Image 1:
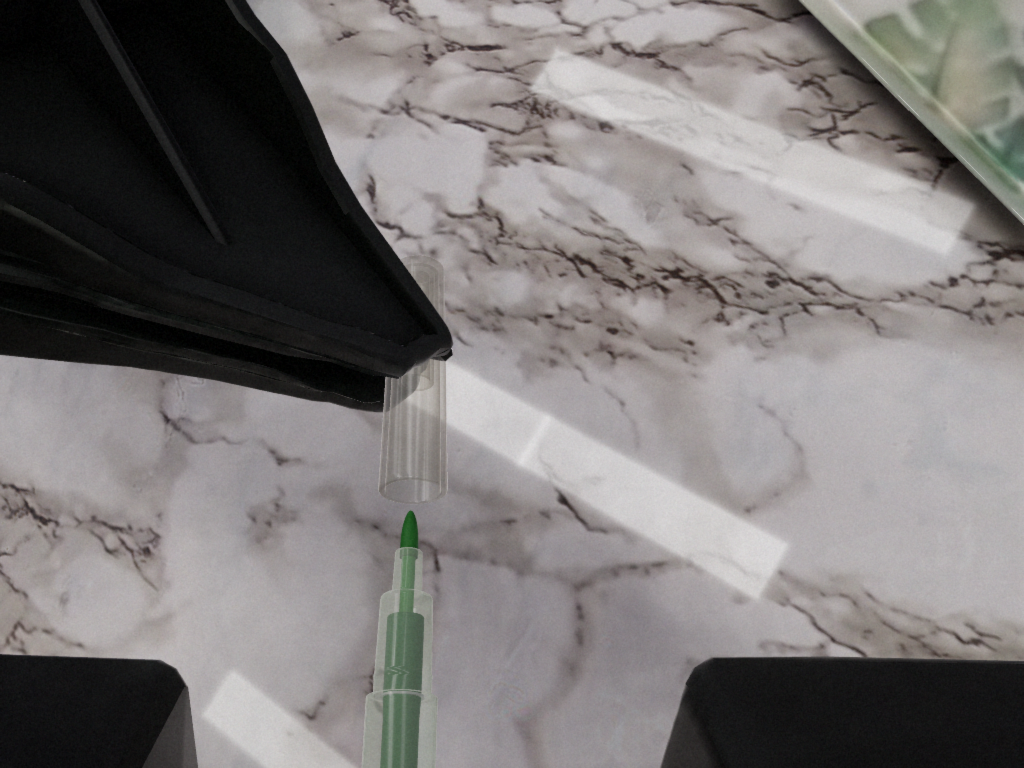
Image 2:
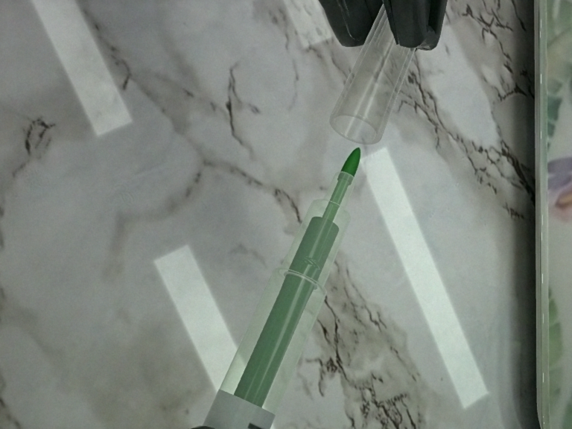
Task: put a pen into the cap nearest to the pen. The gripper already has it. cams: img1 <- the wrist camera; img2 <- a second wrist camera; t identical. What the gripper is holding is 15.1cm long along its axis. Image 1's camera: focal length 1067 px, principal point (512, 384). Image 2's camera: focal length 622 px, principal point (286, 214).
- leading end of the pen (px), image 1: (410, 510)
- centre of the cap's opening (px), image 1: (412, 491)
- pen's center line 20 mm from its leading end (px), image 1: (404, 645)
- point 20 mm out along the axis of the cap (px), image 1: (410, 621)
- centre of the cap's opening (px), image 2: (354, 129)
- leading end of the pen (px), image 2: (358, 147)
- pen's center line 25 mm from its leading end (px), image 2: (305, 270)
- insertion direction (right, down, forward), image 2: [0.39, -0.87, 0.30]
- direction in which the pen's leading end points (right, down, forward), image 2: [0.40, -0.86, 0.32]
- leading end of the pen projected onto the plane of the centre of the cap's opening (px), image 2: (367, 127)
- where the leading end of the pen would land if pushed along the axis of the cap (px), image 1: (411, 483)

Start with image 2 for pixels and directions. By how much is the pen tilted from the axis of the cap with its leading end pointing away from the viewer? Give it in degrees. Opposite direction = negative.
1

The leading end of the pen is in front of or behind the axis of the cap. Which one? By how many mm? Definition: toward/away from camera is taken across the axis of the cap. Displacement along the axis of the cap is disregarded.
2.4 mm in front

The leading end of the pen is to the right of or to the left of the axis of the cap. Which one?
right

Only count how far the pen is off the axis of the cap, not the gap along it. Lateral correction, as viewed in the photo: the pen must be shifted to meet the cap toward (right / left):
Left

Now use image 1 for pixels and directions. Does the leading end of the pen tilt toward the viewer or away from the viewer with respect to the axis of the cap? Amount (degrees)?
0°
